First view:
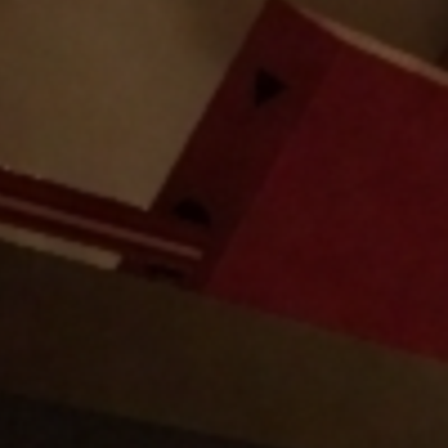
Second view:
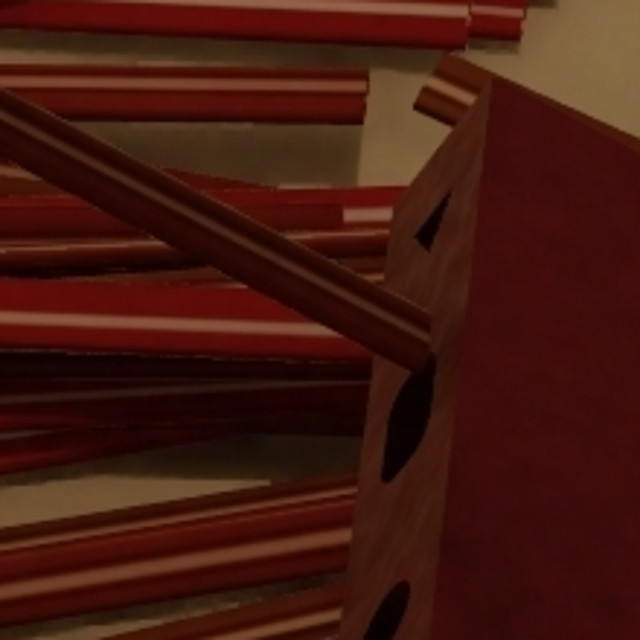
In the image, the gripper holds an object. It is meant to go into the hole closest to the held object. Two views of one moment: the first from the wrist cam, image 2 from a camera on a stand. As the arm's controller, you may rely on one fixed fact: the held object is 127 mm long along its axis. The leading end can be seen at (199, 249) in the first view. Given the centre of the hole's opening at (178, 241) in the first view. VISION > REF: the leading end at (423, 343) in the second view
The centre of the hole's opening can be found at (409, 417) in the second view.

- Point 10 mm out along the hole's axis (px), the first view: (124, 225)
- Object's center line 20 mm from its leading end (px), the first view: (84, 218)
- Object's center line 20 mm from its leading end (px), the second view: (166, 209)
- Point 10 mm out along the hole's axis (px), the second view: (281, 351)
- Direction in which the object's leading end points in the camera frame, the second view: [0.86, 0.45, 0.23]
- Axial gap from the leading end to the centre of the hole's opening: 1.9 mm
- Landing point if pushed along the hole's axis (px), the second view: (448, 356)
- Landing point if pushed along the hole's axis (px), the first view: (209, 252)
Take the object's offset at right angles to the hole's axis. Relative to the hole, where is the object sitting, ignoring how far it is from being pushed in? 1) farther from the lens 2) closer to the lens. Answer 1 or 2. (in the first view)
2
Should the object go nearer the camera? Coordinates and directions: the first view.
No
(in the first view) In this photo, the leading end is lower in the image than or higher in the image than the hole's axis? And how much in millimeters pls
0.3 mm lower
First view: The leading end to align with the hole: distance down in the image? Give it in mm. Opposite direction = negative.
-0.3
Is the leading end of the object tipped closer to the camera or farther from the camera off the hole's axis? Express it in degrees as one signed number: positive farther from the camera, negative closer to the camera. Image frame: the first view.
0
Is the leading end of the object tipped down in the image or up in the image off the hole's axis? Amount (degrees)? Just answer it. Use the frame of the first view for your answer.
0°
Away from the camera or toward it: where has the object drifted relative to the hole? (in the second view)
Toward it
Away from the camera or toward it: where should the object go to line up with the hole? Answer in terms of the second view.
Away from it
